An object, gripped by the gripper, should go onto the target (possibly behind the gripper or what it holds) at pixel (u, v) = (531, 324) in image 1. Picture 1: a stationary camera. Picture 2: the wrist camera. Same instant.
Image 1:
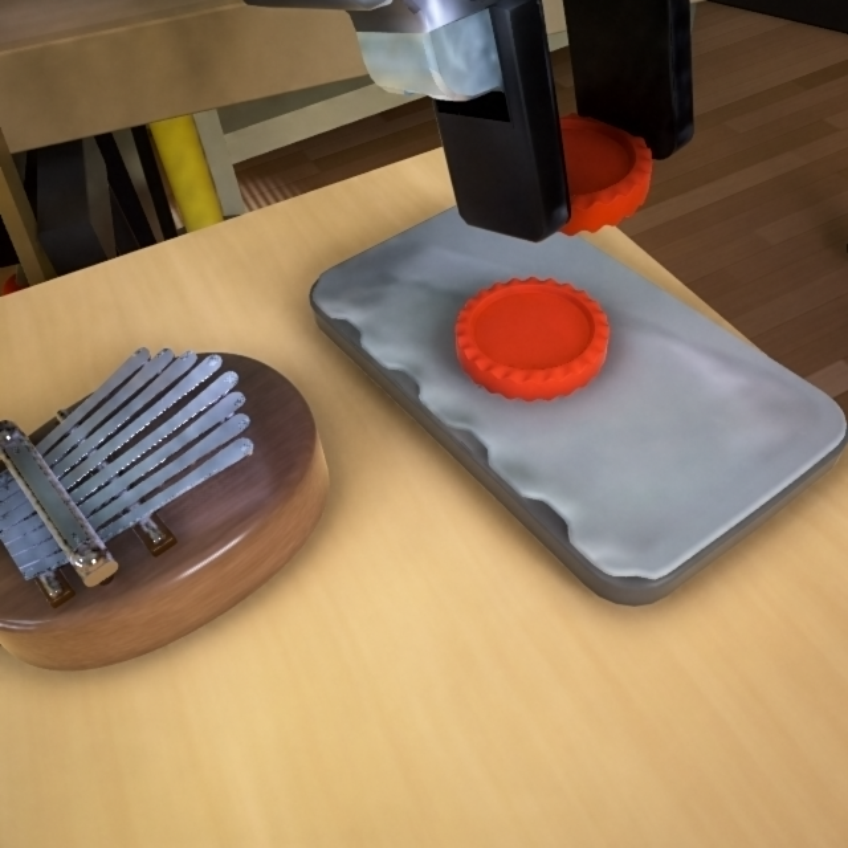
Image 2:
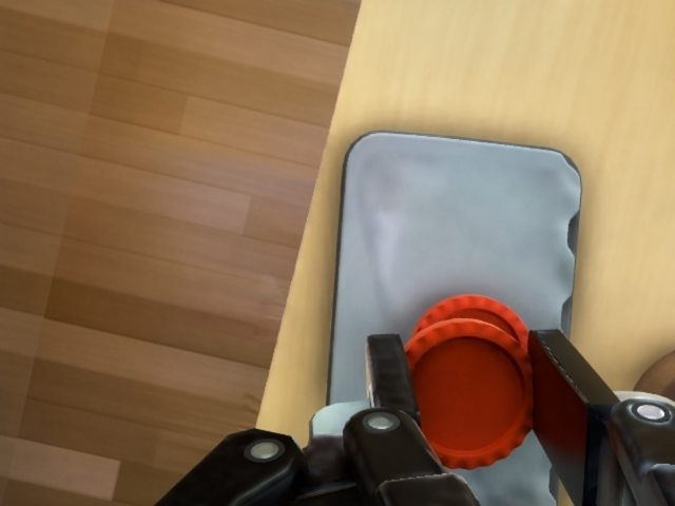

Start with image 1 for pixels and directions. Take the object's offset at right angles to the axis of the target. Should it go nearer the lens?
Yes
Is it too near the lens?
No
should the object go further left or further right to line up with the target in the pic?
further left
